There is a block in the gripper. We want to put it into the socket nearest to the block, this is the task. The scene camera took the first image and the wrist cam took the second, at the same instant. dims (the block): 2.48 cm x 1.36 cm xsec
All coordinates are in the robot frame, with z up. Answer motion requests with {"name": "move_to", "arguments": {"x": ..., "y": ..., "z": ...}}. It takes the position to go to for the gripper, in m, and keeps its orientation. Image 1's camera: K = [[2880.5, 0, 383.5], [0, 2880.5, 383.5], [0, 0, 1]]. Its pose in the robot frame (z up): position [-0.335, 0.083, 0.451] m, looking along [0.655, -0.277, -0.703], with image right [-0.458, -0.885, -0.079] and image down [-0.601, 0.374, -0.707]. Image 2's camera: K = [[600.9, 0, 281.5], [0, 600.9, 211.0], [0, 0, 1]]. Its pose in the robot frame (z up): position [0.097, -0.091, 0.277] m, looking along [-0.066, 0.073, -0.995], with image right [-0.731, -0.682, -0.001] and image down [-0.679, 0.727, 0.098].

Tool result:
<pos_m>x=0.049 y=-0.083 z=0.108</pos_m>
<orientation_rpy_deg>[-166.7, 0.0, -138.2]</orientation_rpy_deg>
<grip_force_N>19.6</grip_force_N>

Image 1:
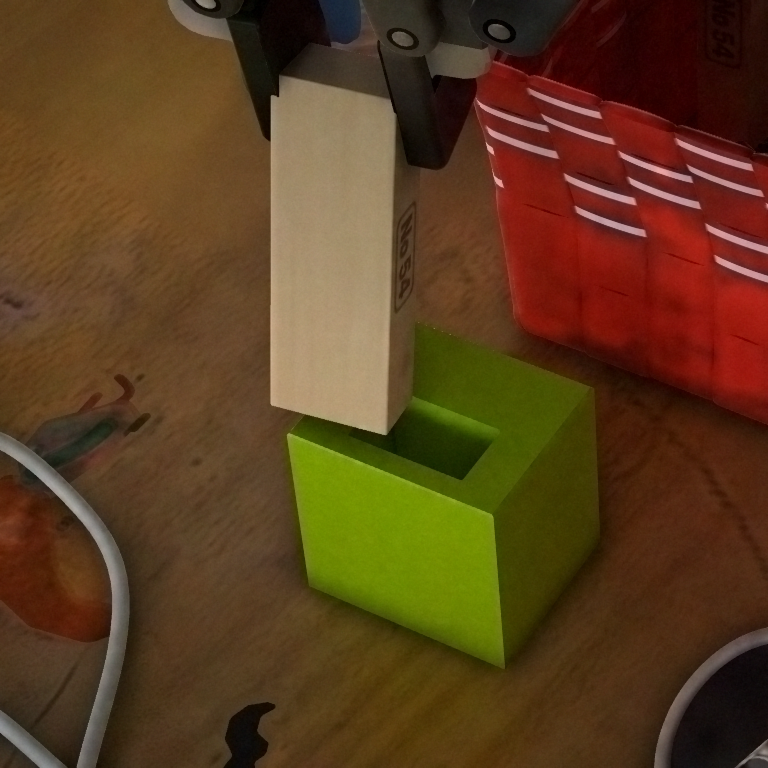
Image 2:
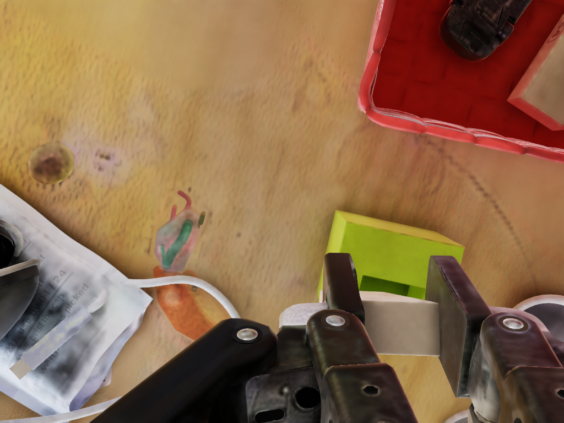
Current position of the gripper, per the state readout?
x=0.049 y=-0.083 z=0.108
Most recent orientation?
[-166.7, 0.0, -138.2]
